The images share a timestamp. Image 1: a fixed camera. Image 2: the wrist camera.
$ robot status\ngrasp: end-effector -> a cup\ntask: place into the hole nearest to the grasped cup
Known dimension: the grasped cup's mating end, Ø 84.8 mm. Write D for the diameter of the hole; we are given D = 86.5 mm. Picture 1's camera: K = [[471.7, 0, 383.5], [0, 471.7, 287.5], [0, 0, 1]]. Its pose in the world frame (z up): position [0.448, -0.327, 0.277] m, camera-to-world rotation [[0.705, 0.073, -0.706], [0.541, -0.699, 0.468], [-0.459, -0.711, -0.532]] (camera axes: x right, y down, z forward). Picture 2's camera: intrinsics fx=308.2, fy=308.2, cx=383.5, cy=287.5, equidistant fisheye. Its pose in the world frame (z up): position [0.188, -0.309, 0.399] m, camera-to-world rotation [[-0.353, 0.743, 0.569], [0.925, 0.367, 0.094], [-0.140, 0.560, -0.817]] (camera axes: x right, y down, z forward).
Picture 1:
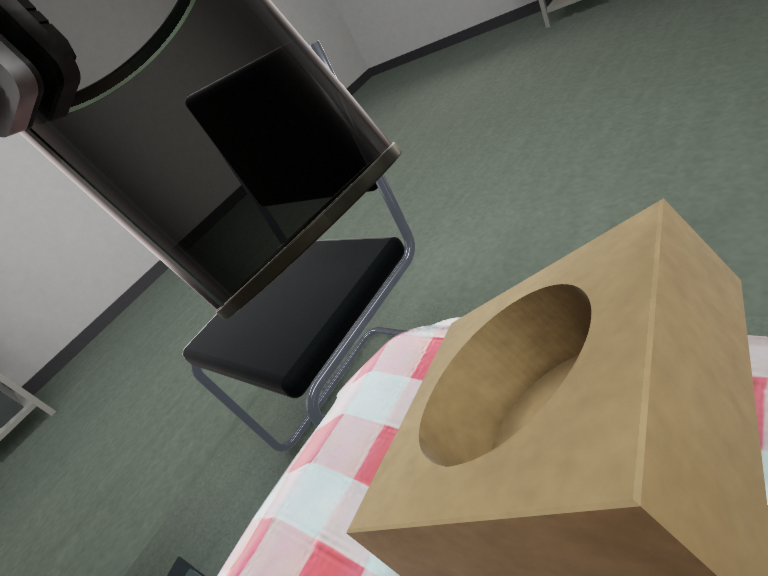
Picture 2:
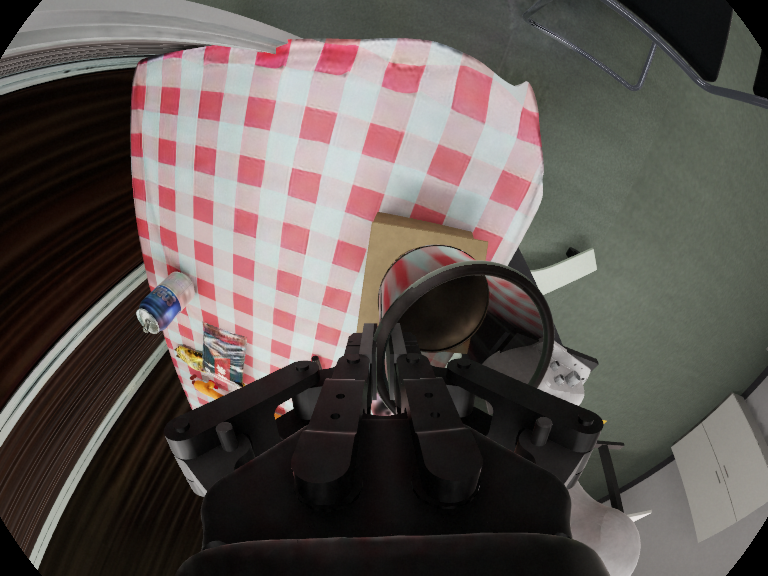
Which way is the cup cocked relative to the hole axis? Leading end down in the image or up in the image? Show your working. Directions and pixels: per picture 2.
Leading end at (434, 299)
50 mm back along its center line: (449, 324)
If it were straight, that would be at (451, 315)
The difference has a component of 9.3 px down in the image
At about 1.64 px/mm, that's 9.3 / 1.64 = 5.7 mm
Its tail end leans asin(5.7 / 50) = 7° that way, so its leading end points up in the image
Answer: up
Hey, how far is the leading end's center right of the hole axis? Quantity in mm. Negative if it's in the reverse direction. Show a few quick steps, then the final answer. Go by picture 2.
Leading end at (434, 299), hole at (425, 288)
Gap along the axis ≈ 85.2 mm
Pushed straight in, it lands at (417, 284)
Its miss has a component of 7.6 px left
Scale that way ≈ 0.97 px/mm
Offset = 7.6 / 0.97 = 7.8 mm
Answer: -7.8
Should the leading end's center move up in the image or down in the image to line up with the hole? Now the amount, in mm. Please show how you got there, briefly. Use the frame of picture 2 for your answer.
Leading end at (434, 299), hole at (425, 288)
Gap along the axis ≈ 85.2 mm
Pushed straight in, it lands at (417, 284)
Its miss has a component of 4.5 px up in the image
Scale that way ≈ 0.97 px/mm
Offset = 4.5 / 0.97 = 4.6 mm
Answer: down, 4.6 mm
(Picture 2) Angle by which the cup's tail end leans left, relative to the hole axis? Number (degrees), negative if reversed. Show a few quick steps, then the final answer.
Leading end at (434, 299)
50 mm back along its center line: (449, 324)
If it were straight, that would be at (451, 315)
The difference has a component of 1.4 px left
At about 1.63 px/mm, that's 1.4 / 1.63 = 0.9 mm
Its tail end leans asin(0.9 / 50) = 1° that way, so its leading end points right
Answer: 1
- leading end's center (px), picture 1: (313, 234)
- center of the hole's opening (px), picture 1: (495, 368)
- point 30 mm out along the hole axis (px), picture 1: (439, 317)
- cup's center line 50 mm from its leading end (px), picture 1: (206, 123)
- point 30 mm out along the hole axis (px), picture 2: (430, 293)
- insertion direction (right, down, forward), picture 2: [-0.04, -0.15, 0.99]
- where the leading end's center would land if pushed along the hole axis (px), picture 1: (483, 387)
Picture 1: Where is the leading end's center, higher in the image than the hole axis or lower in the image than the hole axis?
lower
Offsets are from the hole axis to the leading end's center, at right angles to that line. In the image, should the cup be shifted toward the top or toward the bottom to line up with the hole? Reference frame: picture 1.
Toward the top
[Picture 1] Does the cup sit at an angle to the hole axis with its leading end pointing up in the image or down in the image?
down
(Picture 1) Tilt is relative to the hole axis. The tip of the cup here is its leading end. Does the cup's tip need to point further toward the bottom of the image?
No
